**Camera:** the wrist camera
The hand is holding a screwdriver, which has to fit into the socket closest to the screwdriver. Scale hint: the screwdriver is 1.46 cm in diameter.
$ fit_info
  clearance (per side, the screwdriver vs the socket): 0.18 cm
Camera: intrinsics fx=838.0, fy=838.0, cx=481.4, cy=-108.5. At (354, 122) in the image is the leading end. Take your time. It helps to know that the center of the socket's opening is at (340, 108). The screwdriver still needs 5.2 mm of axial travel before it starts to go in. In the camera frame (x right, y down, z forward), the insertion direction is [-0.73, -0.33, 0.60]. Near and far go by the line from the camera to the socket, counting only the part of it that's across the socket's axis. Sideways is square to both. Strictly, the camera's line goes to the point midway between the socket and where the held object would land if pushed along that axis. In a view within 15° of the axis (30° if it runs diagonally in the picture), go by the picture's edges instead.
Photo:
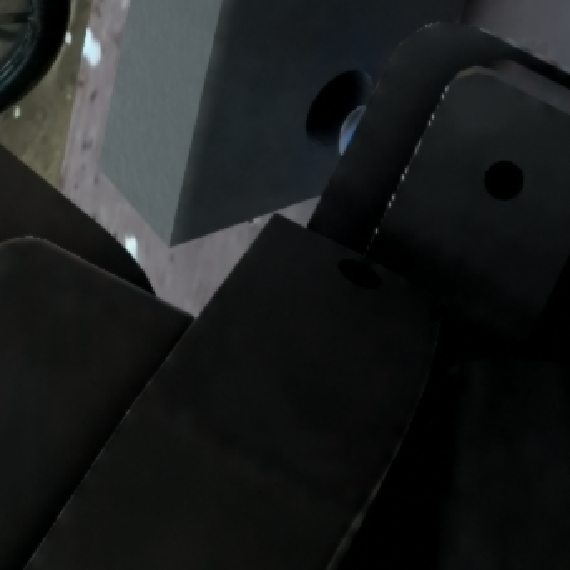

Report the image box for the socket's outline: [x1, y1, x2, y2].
[305, 69, 373, 147]

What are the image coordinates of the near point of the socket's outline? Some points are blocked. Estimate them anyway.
(319, 92)

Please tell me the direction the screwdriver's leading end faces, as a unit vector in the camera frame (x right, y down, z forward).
[-0.75, -0.39, 0.53]

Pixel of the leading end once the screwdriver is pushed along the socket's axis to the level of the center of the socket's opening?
(339, 110)

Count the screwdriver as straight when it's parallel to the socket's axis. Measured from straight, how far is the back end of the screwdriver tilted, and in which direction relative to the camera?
5.0°, away from the camera
